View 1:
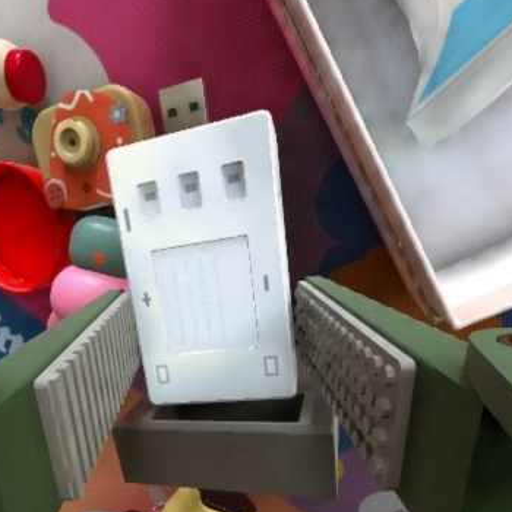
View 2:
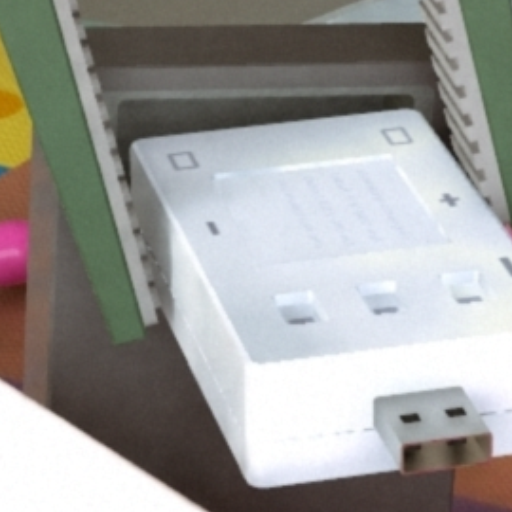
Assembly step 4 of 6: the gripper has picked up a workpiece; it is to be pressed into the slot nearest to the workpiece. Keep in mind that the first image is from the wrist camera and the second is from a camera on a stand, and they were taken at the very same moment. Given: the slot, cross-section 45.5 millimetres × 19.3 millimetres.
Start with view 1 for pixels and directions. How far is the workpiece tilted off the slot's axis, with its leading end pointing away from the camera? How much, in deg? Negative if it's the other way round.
-5
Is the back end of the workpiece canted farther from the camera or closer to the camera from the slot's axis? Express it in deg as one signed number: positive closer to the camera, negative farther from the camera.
-5
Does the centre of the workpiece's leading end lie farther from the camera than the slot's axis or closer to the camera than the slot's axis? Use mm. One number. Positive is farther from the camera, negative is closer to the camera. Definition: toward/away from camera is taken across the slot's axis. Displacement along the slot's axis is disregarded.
1.7
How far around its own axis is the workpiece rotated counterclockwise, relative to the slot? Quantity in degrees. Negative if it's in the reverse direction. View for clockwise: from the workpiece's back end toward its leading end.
5
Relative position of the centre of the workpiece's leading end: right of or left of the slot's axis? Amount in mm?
0.1 mm left
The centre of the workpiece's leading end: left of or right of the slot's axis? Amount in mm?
0.1 mm left
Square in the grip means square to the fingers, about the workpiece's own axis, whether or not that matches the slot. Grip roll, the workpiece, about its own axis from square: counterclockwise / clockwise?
clockwise
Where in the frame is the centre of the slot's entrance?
x=227, y=406
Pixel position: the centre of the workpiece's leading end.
x=225, y=393
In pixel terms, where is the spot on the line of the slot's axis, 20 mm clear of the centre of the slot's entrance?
x=218, y=345
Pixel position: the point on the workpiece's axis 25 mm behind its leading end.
x=214, y=314
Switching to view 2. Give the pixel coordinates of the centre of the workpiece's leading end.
x=273, y=176
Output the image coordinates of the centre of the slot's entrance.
x=264, y=158
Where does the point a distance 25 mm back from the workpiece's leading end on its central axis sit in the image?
x=317, y=249
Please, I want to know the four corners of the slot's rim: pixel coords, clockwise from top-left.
x=117, y=99, x=415, y=94, x=406, y=214, x=112, y=222
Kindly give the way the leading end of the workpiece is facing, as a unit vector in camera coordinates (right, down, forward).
[-0.23, -0.41, 0.88]
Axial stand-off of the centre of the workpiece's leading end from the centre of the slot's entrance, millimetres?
3.9 mm
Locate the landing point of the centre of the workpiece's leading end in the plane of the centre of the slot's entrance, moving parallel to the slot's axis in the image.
x=267, y=168
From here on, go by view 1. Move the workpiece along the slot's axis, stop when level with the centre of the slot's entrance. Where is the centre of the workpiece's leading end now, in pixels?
x=226, y=404
